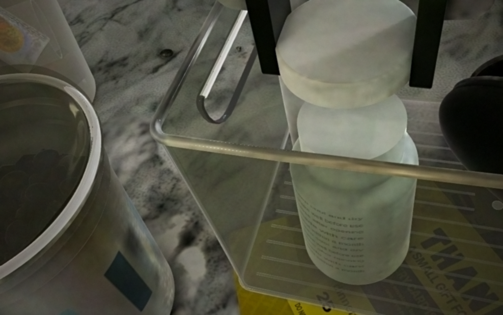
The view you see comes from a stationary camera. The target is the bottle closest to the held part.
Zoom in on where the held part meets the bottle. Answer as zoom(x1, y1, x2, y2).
zoom(240, 0, 500, 260)
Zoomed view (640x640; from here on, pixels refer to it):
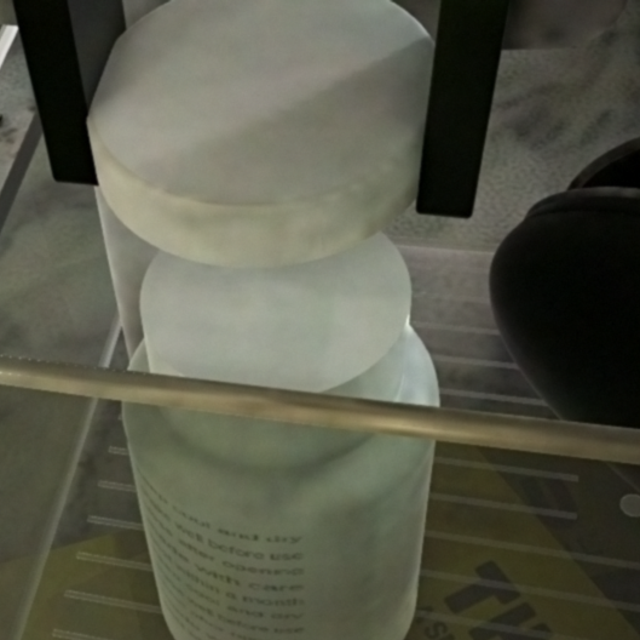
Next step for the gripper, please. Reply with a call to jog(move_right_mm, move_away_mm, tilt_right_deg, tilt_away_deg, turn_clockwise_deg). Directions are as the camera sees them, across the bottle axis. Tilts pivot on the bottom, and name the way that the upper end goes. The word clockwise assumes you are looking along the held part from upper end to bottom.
jog(0.4, -5.3, 0, 0, 0)
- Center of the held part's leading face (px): (262,143)
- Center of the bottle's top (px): (272,291)
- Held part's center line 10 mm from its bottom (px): (259,86)
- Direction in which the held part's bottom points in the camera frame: [0.19, 0.59, 0.78]
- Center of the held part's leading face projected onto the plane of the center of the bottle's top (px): (268,265)
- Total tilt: 0°
